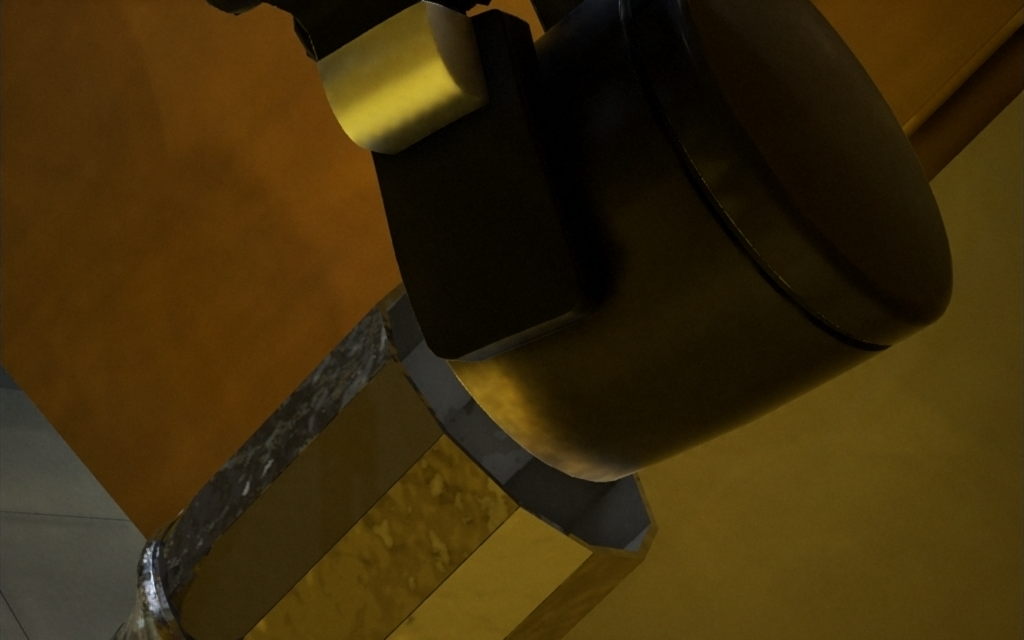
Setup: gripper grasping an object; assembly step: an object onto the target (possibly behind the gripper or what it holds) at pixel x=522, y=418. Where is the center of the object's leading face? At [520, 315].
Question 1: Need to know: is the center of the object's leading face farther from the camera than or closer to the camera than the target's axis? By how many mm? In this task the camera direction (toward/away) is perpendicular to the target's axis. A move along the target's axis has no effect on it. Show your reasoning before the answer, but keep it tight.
Lower end at [520, 315], target at [522, 418]
Gap along the axis ≈ 9.7 mm
Pushed straight on, it lands at [472, 364]
Its miss has a component of 3.4 px farther from the camera
Scale that way ≈ 2.45 px/mm
Offset = 3.4 / 2.45 = 1.4 mm
Answer: Farther, 1.4 mm
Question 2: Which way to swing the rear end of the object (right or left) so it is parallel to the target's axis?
Left
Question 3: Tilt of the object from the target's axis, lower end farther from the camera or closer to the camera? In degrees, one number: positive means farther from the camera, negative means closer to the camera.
9
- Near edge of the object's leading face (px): [449, 374]
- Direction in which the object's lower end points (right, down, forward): [-0.75, 0.49, 0.45]
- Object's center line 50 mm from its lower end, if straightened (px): [780, 46]
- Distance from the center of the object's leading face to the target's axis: 9.9 mm
